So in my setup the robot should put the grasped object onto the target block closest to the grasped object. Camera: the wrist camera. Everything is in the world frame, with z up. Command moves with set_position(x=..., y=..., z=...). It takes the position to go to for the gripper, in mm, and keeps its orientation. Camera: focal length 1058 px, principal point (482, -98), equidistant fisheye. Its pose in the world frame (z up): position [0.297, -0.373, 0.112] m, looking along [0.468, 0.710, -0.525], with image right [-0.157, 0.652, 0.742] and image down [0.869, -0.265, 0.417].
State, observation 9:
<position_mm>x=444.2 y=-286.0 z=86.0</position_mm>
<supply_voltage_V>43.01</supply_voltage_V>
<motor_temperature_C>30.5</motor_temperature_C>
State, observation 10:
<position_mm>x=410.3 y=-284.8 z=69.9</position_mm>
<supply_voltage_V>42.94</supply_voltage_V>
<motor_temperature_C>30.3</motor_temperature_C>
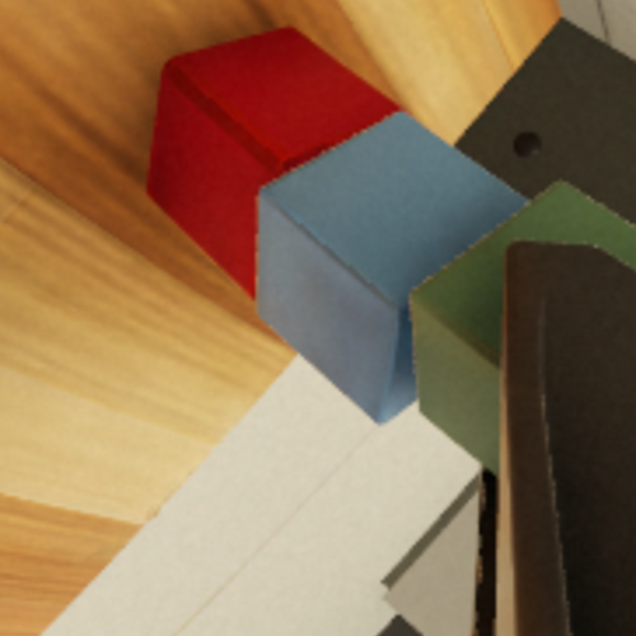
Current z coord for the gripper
69.9 mm
